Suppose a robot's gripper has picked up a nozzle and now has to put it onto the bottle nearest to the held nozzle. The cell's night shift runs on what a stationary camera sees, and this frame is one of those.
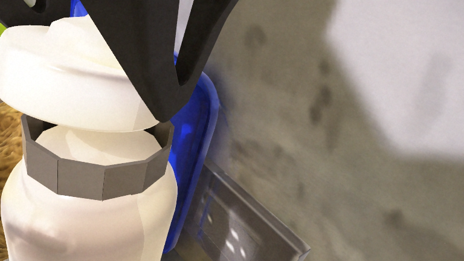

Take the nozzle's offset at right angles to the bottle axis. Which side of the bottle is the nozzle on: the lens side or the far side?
the far side
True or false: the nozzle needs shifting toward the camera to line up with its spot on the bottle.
True
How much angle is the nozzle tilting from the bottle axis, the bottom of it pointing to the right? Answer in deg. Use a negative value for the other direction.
-7.8
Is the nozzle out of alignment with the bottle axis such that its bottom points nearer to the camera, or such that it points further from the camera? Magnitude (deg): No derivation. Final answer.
8.2° nearer
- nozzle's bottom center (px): [88, 97]
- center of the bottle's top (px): [105, 121]
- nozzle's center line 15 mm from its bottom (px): [97, 57]
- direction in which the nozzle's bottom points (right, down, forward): [-0.36, 0.88, 0.32]
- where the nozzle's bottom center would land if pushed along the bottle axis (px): [87, 111]
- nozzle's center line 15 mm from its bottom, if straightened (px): [91, 58]
